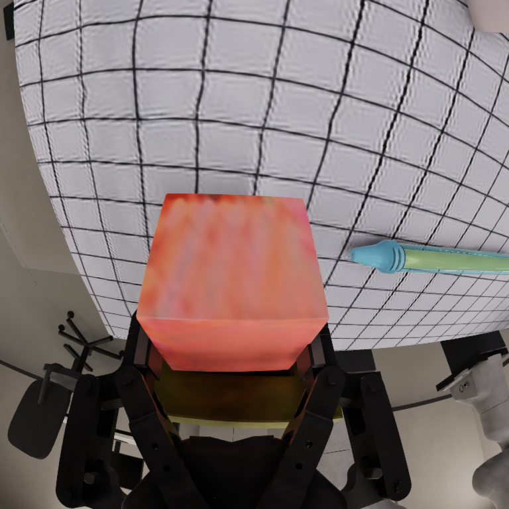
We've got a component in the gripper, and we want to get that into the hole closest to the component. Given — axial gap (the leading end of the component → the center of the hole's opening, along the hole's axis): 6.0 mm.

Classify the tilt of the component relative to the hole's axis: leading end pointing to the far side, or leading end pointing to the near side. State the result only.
far side

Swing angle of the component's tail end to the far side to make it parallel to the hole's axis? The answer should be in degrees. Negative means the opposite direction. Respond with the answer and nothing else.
7

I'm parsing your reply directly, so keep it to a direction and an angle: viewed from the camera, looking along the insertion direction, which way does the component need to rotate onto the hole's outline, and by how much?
clockwise 4°

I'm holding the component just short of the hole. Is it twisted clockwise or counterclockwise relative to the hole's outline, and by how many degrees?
Counterclockwise, 4 degrees.

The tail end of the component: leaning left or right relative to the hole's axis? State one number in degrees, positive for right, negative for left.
1

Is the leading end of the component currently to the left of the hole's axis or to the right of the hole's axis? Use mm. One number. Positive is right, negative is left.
-5.3

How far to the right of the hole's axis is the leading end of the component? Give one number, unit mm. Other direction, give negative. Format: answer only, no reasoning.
-5.3

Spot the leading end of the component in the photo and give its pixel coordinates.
(228, 319)

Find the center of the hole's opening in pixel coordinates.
(236, 324)

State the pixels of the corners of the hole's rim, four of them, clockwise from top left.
(190, 280), (288, 286), (297, 376), (172, 369)

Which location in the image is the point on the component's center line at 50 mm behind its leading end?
(230, 272)

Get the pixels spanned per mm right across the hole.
1.5

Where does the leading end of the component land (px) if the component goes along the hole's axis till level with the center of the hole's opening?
(228, 324)

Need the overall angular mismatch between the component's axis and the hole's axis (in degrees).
7 degrees

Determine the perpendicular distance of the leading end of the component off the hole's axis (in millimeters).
5.3 mm
